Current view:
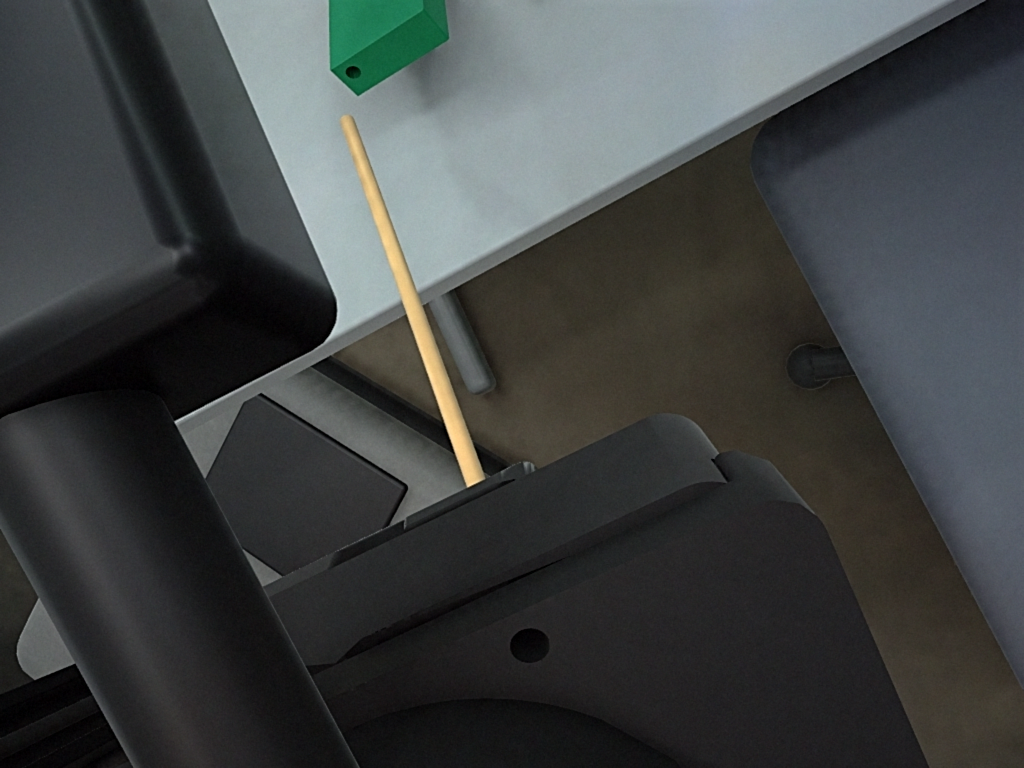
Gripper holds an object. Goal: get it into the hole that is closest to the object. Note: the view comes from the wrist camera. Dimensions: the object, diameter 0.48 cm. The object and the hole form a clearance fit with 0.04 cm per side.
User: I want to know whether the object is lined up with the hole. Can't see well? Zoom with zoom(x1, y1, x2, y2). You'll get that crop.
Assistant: zoom(230, 0, 470, 240)
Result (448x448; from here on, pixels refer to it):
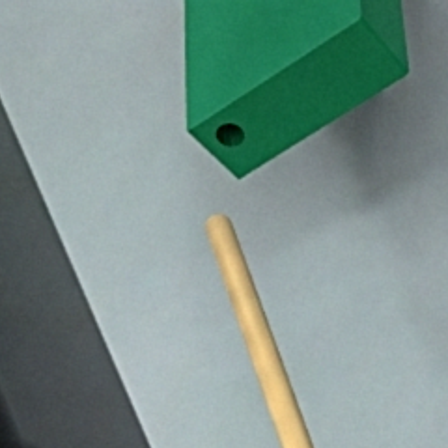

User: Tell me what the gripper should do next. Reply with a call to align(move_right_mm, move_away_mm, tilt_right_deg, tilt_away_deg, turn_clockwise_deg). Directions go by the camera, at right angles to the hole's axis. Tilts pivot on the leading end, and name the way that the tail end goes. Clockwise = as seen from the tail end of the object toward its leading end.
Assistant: align(2.7, 8.0, -11, 7, 0)

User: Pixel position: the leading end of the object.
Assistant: (218, 224)

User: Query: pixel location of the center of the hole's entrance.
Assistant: (230, 135)

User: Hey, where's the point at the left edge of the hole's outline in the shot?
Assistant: (215, 134)

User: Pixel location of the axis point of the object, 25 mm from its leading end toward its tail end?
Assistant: (250, 314)

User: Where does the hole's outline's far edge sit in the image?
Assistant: (230, 146)

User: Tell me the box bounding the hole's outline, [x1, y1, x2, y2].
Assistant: [215, 123, 244, 146]

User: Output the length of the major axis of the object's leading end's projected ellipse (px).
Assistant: 27

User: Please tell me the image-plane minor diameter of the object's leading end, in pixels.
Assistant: 22

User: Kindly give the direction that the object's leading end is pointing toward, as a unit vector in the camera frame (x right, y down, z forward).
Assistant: [-0.33, -0.78, 0.53]

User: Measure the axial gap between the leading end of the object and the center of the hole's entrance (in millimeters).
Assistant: 32.3

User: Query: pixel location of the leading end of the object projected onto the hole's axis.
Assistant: (234, 258)

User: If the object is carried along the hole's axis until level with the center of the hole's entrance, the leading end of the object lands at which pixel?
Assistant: (214, 100)
